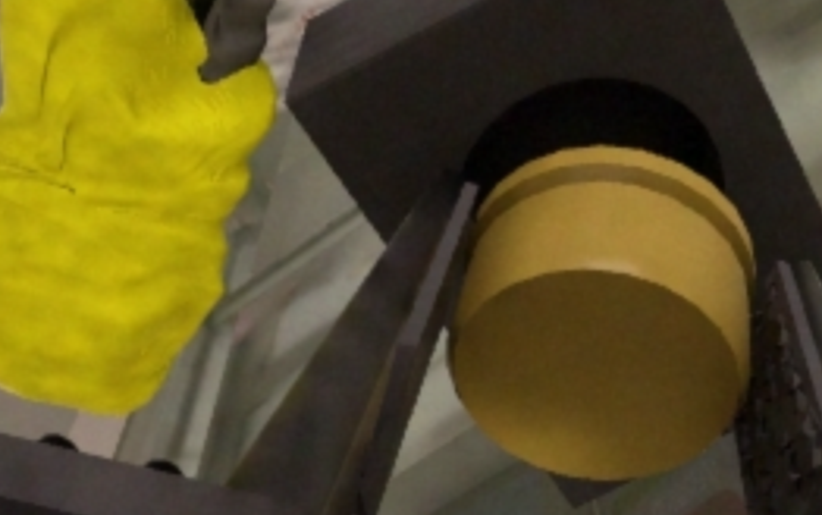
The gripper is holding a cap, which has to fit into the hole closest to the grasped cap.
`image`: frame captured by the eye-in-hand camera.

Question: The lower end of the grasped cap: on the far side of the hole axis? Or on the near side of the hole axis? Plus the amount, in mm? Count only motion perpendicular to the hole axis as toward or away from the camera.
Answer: 0.4 mm to the far side
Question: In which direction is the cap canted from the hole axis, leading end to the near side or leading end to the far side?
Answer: Near side
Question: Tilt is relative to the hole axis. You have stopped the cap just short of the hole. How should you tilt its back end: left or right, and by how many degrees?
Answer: Right, 14°
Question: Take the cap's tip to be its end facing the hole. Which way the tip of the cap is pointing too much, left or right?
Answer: It points too much to the right.
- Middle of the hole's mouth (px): (592, 201)
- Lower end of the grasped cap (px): (610, 266)
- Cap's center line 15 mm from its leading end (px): (601, 332)
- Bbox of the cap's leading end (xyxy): [468, 145, 755, 372]
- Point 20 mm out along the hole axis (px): (609, 264)
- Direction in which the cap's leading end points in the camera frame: [0.08, -0.49, 0.87]
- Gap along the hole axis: 20.0 mm
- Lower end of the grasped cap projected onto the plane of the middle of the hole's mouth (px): (593, 202)
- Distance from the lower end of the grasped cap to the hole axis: 0.4 mm
